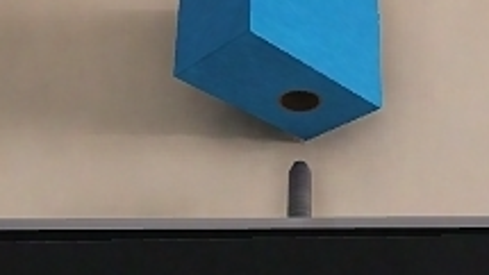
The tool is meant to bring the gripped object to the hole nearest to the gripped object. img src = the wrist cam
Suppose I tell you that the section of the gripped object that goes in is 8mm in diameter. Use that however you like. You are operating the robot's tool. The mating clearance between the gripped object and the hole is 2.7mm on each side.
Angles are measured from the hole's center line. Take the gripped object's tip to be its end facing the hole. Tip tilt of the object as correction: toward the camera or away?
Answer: As correction, the tip should be tilted 13° toward the camera.
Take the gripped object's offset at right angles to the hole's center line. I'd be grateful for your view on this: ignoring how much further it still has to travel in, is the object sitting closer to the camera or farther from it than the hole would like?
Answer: farther
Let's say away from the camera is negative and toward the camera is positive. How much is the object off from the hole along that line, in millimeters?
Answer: -2.8 mm
